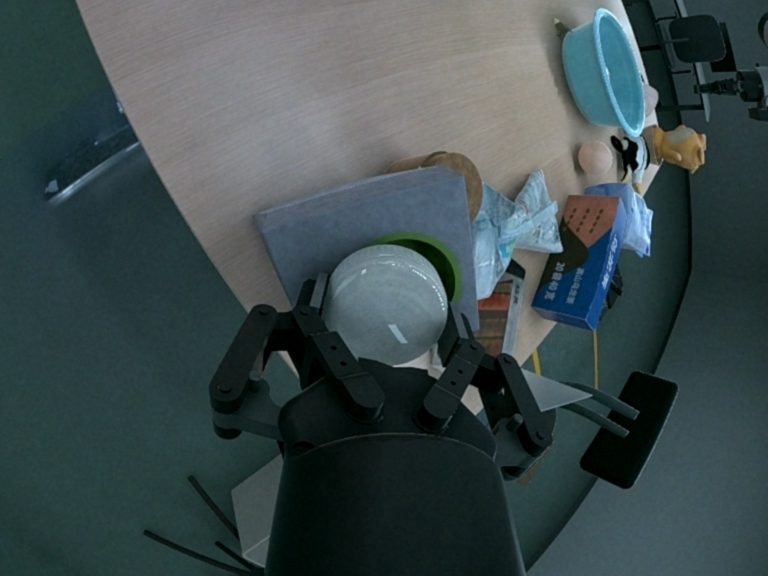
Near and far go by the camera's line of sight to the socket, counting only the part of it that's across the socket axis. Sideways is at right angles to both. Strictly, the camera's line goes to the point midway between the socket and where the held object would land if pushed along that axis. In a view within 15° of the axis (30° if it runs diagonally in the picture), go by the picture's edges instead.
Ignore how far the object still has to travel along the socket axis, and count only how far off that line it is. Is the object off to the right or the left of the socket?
It's off to the left.

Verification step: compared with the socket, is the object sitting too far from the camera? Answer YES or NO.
NO

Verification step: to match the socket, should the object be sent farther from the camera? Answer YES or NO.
YES

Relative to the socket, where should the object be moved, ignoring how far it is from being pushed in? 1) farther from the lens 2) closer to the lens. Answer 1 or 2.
1

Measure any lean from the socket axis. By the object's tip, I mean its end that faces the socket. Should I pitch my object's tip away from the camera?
No.

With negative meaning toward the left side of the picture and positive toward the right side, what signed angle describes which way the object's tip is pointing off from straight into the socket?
+8.3°

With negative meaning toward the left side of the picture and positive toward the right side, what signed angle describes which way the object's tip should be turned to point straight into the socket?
-8.3°
